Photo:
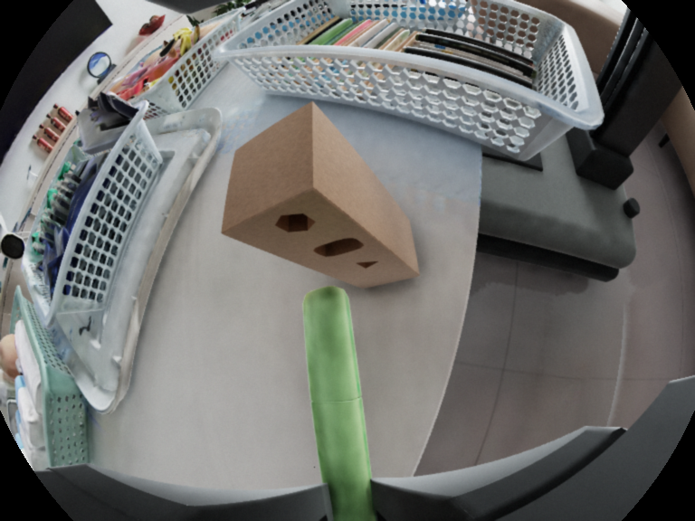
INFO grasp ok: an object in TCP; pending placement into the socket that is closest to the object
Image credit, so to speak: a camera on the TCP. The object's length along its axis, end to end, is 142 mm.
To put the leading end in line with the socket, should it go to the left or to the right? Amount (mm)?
right, 6.1 mm
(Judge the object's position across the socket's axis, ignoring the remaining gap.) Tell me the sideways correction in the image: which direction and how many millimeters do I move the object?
Right, 6.1 mm
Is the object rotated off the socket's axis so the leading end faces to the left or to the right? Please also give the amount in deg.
left, 2°
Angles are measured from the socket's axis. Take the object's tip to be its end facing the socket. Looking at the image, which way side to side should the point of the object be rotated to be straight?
Right
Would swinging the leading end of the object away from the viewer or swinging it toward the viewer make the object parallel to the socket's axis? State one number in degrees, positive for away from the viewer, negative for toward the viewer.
-3
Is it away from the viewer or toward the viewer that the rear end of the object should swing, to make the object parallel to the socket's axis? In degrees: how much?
away, 3°
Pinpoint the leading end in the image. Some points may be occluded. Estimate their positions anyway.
(324, 290)
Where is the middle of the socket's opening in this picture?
(338, 248)
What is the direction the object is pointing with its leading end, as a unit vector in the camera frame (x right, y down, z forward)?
[-0.11, -0.92, 0.38]
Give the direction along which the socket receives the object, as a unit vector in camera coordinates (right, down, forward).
[-0.08, -0.94, 0.33]
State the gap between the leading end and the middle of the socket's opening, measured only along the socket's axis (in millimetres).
15.5 mm
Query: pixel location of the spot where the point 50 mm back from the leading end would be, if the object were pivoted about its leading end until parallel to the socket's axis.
(335, 432)
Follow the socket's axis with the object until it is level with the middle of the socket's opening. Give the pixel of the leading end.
(321, 248)
